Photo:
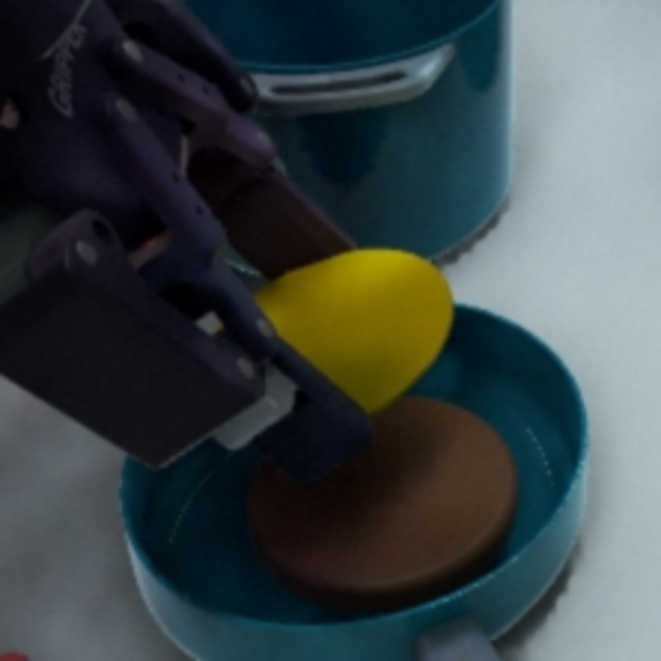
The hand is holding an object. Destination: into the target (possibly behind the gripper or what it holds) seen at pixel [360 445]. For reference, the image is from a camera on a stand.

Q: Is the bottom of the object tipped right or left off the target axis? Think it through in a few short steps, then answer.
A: Bottom at (325, 345)
10 mm back along its center line: (312, 317)
If it were straight, that would be at (322, 314)
The difference has a component of 10.7 px left
At about 4.17 px/mm, that's 10.7 / 4.17 = 2.6 mm
Its rear end leans asin(2.6 / 10) = 15° that way, so its bottom points right
Answer: right
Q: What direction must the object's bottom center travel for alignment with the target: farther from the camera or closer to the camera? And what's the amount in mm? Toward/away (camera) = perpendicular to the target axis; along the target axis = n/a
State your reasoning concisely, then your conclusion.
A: Bottom at (325, 345), target at (360, 445)
Gap along the axis ≈ 18.4 mm
Pushed straight in, it lands at (331, 400)
Its miss has a component of 49.9 px farther from the camera
Scale that way ≈ 2.75 px/mm
Offset = 49.9 / 2.75 = 18.1 mm
Answer: closer, 18.1 mm
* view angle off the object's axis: 52 degrees
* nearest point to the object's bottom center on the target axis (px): (355, 390)
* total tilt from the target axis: 15 degrees
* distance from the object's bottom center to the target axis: 19.1 mm
